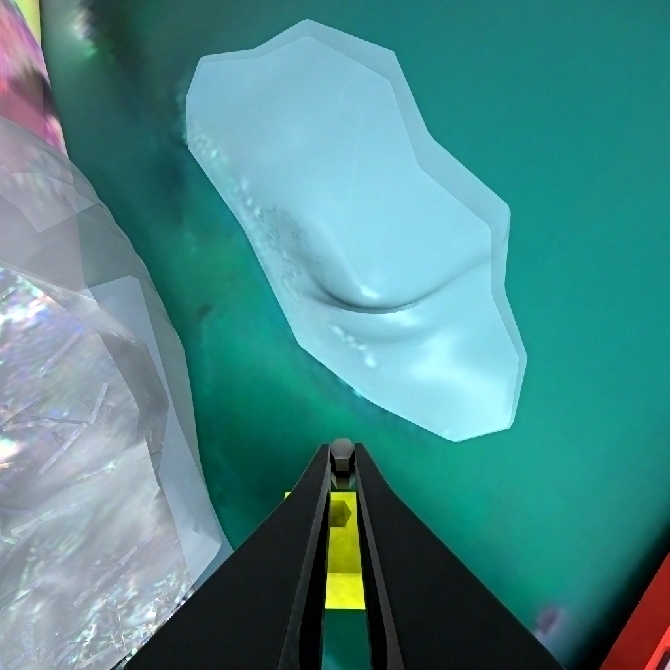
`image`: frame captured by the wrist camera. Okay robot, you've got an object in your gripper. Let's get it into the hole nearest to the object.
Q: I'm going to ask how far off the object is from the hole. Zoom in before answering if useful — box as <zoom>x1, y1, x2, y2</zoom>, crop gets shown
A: <zoom>270, 430, 430, 590</zoom>
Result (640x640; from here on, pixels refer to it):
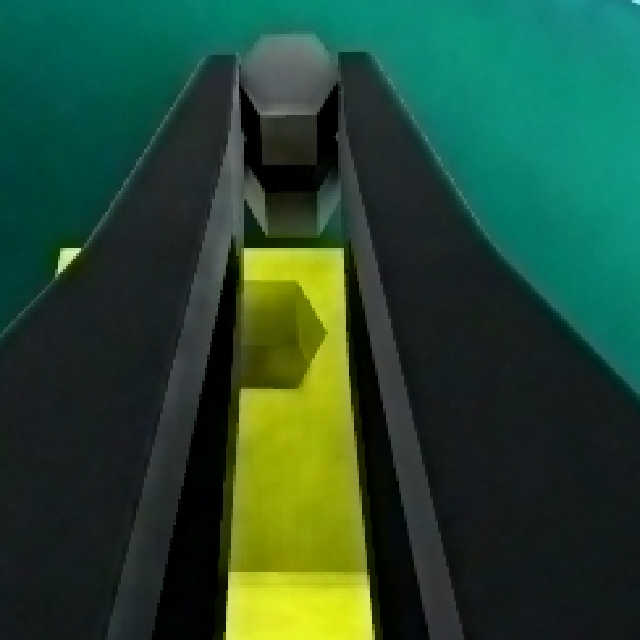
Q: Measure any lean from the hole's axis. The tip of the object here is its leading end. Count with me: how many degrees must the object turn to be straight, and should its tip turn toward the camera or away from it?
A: 5.1 degrees, toward the camera.
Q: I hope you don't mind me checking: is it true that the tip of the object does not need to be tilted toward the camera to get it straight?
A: No
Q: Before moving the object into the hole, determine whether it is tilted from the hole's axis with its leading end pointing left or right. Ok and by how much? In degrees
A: Right, 0.5 deg
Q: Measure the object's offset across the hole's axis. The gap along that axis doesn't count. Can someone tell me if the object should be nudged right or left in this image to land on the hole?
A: It should be nudged left.
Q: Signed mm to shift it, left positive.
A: 3.1 mm
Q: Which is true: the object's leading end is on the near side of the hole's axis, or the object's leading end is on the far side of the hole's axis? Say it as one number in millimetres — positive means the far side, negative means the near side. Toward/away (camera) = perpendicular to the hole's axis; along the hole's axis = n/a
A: -0.5
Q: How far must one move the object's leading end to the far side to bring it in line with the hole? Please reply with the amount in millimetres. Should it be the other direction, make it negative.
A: 0.5
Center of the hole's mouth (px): (267, 332)
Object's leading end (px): (292, 198)
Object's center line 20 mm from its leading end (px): (288, 68)
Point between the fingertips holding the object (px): (290, 103)
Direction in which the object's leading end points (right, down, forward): [0.04, 0.86, 0.51]
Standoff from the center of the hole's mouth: 22.4 mm
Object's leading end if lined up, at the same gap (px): (261, 194)
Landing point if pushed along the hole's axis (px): (296, 336)
